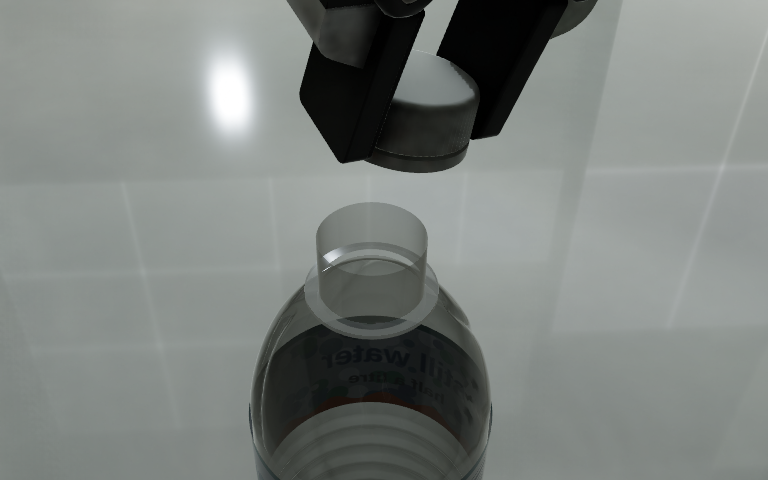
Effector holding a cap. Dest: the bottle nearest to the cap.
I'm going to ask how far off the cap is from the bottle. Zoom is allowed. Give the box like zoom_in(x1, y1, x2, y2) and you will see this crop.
zoom_in(220, 0, 630, 410)
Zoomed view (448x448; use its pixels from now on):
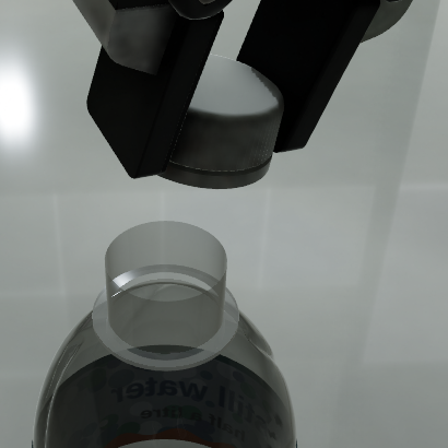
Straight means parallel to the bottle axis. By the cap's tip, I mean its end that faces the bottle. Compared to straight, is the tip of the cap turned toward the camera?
Yes
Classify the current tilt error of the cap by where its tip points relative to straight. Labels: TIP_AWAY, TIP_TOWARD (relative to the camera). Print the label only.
TIP_TOWARD
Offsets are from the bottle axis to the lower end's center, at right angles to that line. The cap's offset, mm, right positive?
6 mm
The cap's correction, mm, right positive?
-6 mm
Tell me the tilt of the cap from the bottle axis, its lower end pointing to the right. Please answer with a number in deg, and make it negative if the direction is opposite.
-10
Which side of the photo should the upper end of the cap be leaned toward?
The left.
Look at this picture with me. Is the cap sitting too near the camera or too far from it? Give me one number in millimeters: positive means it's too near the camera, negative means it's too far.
-10 mm
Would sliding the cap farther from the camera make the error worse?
Yes
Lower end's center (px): x=195, y=148
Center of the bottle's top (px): x=165, y=311
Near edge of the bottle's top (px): x=163, y=365
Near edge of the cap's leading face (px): x=197, y=188
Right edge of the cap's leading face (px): x=269, y=161
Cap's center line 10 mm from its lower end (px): x=205, y=104
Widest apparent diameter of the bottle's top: 147 px
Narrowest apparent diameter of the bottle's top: 102 px
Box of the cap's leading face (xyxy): [121, 112, 269, 189]
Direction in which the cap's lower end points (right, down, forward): [-0.18, 0.80, 0.57]
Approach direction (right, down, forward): [-0.02, 0.75, 0.66]
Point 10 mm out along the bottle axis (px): x=165, y=276
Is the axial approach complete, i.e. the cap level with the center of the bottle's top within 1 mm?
No
